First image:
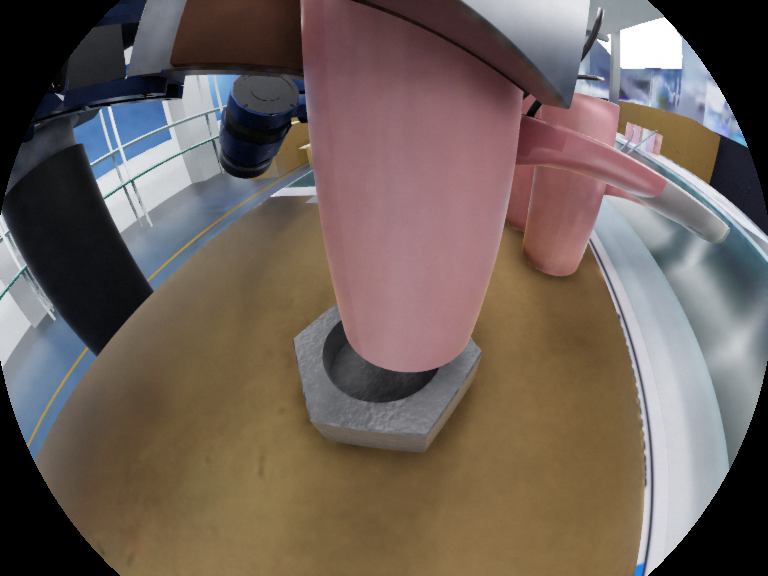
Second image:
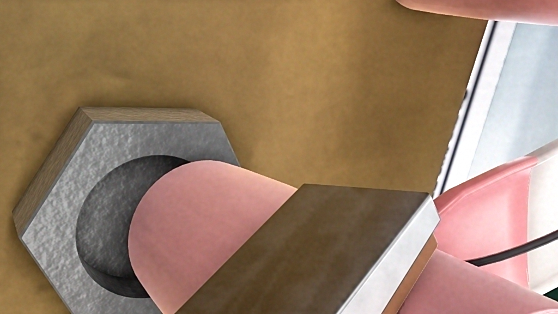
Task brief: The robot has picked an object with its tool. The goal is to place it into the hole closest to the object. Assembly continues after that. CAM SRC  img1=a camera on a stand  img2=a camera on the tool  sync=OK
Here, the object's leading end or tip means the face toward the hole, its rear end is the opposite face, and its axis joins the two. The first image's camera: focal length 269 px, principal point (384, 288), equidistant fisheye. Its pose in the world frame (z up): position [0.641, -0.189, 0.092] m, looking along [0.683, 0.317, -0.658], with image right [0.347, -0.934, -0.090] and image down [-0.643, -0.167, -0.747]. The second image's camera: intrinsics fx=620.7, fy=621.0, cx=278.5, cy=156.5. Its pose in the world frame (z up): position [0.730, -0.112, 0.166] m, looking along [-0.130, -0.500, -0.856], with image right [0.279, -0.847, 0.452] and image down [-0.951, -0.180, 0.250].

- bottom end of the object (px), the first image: (408, 321)
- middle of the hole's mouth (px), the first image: (381, 347)
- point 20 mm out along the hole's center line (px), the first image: (374, 300)
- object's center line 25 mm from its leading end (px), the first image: (411, 242)
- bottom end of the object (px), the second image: (200, 232)
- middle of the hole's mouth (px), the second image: (154, 228)
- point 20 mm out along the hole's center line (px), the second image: (179, 259)
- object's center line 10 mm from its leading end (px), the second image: (217, 245)
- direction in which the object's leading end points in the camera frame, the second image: [-0.51, -0.19, 0.84]
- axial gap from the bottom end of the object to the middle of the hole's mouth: 10.4 mm
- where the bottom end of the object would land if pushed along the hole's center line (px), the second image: (186, 218)
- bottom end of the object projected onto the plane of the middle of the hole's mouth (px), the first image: (408, 343)
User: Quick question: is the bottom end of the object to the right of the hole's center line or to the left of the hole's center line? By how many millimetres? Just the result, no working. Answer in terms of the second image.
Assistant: 8.4 mm right
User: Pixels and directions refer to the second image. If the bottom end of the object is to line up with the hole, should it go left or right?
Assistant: left
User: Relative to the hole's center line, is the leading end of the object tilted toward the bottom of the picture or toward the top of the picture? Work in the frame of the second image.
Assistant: down
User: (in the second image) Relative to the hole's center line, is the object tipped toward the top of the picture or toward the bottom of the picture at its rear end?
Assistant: up
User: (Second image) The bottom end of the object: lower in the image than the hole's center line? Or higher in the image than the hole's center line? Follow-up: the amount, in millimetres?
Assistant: 1.2 mm higher
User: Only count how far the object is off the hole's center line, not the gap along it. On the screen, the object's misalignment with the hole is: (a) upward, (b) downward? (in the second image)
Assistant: (a) upward
